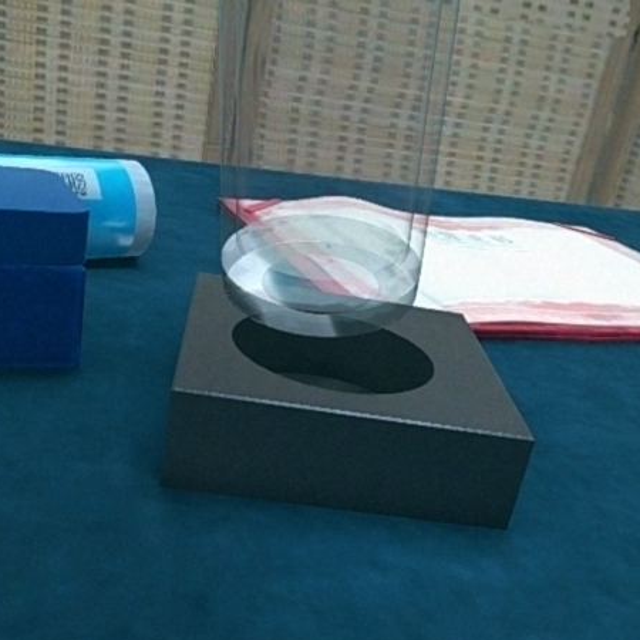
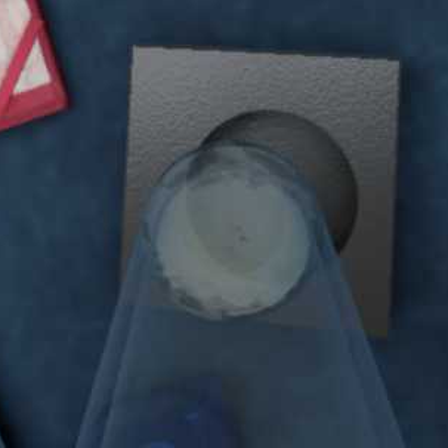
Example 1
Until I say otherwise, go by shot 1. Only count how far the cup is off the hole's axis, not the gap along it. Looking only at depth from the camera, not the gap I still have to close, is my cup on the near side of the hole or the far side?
It's on the far side.
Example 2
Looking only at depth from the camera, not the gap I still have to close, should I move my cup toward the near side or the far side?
Toward the near side.
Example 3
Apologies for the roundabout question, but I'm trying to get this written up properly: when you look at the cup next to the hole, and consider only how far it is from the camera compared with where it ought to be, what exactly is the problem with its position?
It's too far from the camera
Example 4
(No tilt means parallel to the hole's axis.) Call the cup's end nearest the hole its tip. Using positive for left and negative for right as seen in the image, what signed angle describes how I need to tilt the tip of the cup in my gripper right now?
6°
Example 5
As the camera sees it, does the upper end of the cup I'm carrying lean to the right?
No
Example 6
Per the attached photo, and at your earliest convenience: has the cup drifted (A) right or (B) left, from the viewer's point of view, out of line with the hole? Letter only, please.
B
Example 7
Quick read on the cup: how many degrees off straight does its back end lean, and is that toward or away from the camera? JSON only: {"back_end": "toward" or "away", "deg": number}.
{"back_end": "toward", "deg": 13}
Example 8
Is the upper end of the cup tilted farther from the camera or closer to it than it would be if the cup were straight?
closer
